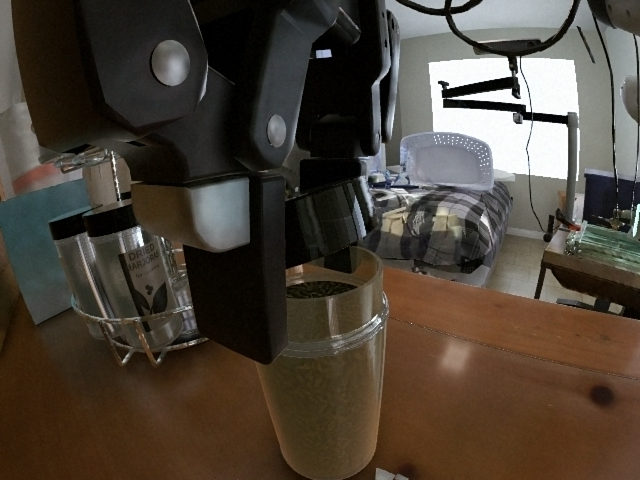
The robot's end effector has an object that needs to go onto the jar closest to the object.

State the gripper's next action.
Swing the object's tail end 13° to the right and 7° toward the viewer, pivoting on its lower end. Shift the object 3.6 mm to the right. Then push it straight on.
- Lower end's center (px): (296, 243)
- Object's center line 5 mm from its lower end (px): (290, 226)
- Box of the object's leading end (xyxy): [218, 217, 378, 279]
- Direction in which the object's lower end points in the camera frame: [0.29, 0.94, 0.20]
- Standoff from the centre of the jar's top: 7.1 mm
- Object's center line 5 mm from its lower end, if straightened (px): (294, 225)
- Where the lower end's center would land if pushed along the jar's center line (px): (299, 268)
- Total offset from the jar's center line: 3.7 mm
